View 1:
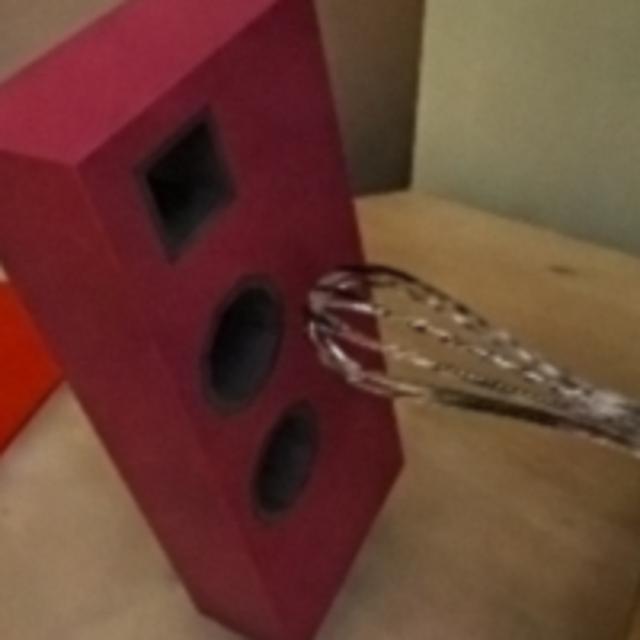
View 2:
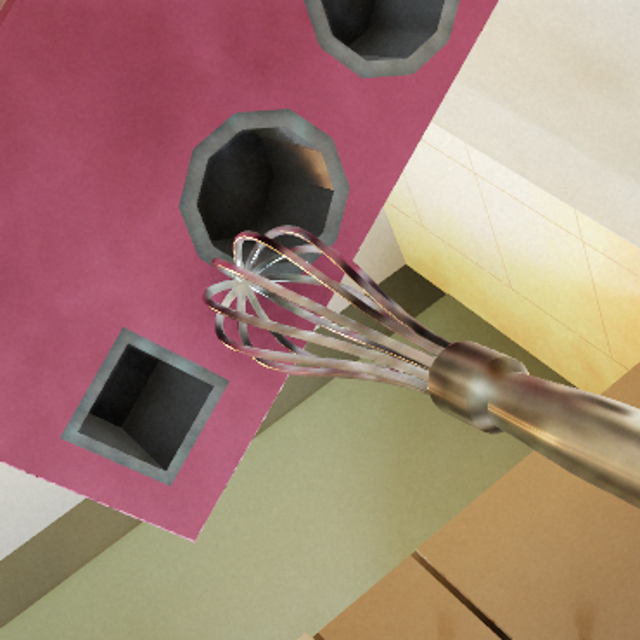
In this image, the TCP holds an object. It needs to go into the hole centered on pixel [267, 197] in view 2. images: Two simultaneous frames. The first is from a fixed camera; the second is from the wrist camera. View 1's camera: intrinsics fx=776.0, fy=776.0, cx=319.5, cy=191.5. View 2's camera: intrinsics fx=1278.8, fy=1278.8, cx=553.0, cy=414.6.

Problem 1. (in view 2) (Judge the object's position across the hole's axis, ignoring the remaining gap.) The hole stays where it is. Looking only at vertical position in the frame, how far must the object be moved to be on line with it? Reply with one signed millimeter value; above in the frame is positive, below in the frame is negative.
+13 mm

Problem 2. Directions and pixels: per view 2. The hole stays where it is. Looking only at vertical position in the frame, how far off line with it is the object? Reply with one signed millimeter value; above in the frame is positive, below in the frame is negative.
-13 mm

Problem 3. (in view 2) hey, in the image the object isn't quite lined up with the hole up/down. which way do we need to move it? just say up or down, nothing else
up

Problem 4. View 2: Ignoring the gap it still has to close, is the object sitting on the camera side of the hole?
Yes

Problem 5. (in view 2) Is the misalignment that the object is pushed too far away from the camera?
No

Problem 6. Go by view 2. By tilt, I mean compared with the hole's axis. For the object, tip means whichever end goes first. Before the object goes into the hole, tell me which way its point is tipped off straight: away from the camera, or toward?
Toward
